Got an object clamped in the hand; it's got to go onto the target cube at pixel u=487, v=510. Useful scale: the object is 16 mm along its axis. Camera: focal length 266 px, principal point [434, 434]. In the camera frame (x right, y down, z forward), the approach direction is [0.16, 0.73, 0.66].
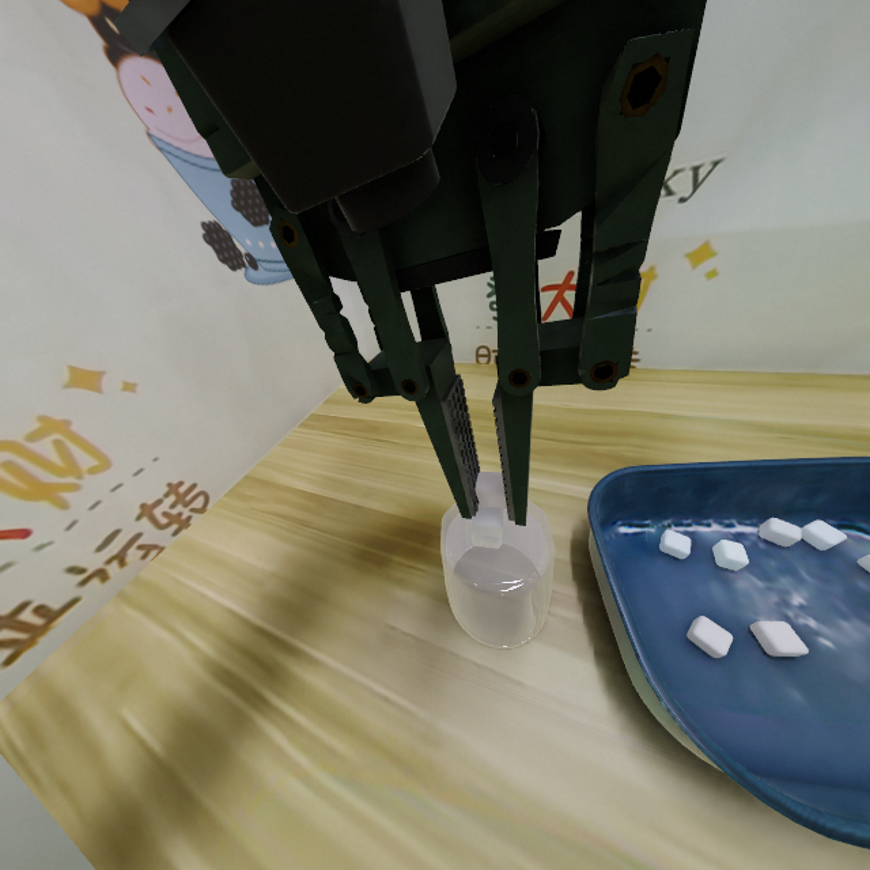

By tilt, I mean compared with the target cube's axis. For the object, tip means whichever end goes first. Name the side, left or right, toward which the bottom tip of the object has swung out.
right
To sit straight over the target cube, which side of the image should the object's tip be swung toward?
Left
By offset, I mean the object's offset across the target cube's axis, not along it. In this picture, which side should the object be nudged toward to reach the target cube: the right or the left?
It should be nudged toward the left.
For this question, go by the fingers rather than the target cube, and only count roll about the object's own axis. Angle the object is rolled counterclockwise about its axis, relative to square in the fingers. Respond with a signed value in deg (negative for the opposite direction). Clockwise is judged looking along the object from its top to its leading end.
0
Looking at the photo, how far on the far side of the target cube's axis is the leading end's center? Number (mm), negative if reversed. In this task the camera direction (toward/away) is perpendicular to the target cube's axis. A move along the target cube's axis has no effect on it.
5
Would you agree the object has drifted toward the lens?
No
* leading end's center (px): [496, 498]
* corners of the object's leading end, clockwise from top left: [483, 487], [512, 489], [510, 510], [479, 507]
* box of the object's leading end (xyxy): [479, 487, 512, 510]
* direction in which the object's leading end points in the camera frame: [0.28, 0.68, 0.67]
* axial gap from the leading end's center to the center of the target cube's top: 4 mm
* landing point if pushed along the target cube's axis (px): [496, 502]
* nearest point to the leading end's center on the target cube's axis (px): [486, 506]
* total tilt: 7°
